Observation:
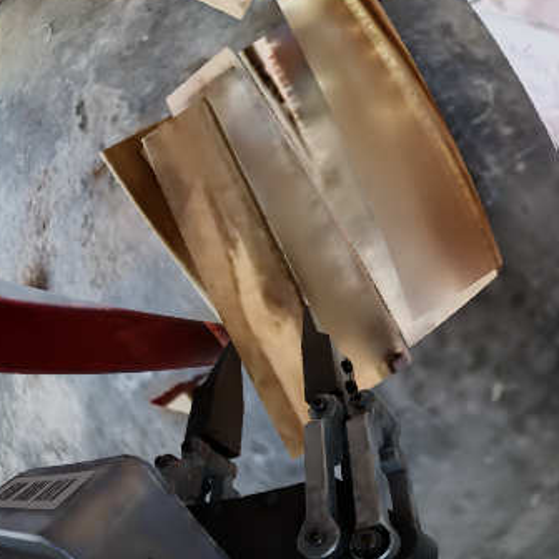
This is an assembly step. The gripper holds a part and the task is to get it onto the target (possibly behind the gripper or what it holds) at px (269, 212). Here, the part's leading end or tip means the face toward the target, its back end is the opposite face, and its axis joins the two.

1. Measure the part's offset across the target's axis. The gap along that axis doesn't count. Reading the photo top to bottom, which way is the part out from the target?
Toward the bottom

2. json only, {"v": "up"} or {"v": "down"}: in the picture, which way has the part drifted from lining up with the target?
{"v": "down"}

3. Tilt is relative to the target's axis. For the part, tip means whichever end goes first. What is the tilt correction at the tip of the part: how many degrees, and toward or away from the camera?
4° toward the camera
